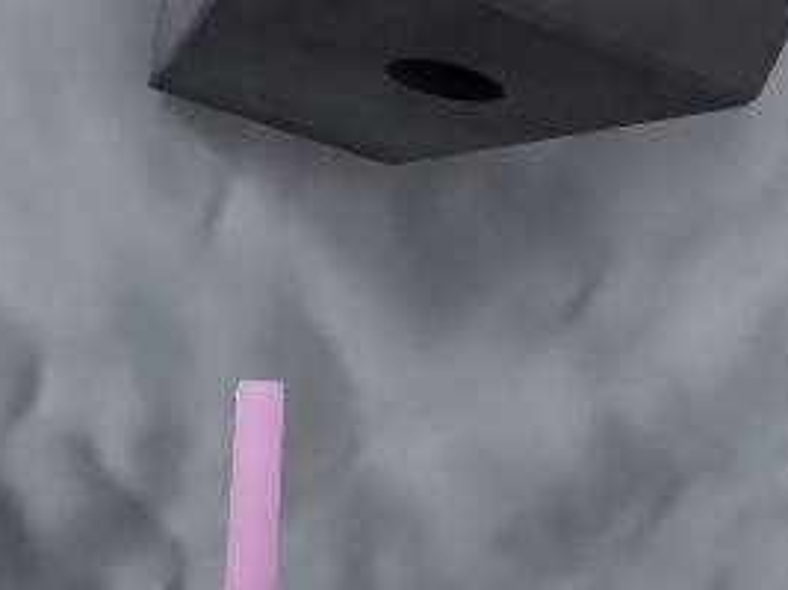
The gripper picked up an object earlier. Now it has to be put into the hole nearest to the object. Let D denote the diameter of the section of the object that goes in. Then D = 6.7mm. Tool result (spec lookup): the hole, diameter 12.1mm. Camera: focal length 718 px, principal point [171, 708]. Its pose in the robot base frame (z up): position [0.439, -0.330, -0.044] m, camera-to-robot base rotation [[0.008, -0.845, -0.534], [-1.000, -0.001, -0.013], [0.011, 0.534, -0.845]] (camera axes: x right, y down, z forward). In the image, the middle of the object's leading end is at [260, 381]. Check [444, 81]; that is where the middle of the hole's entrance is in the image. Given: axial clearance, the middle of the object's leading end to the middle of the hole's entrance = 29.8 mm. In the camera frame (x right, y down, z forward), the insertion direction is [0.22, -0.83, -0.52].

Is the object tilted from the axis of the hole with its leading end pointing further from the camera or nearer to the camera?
Further
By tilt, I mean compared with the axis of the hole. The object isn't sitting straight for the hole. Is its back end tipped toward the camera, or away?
Toward
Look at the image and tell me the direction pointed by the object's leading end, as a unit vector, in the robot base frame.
[0.99, 0.00, -0.14]
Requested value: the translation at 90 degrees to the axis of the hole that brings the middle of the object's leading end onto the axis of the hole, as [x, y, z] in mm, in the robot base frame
[-2.1, -9.6, -0.2]
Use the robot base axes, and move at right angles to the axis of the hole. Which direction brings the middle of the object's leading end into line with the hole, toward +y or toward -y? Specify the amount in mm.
9.6 mm -y
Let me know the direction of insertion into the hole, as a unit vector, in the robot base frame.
[0.98, -0.21, 0.00]
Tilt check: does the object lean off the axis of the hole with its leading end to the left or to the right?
Left
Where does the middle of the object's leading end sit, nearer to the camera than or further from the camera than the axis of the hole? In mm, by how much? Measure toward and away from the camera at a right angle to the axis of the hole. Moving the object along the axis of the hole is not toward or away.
2.2 mm nearer
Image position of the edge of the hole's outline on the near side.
[453, 64]
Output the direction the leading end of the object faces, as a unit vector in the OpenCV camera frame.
[0.00, -0.91, -0.41]
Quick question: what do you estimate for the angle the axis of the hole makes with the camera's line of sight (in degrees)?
78
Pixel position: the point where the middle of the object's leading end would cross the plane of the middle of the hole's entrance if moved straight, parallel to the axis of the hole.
[349, 51]
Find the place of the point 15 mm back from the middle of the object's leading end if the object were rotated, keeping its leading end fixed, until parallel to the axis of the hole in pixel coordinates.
[227, 505]
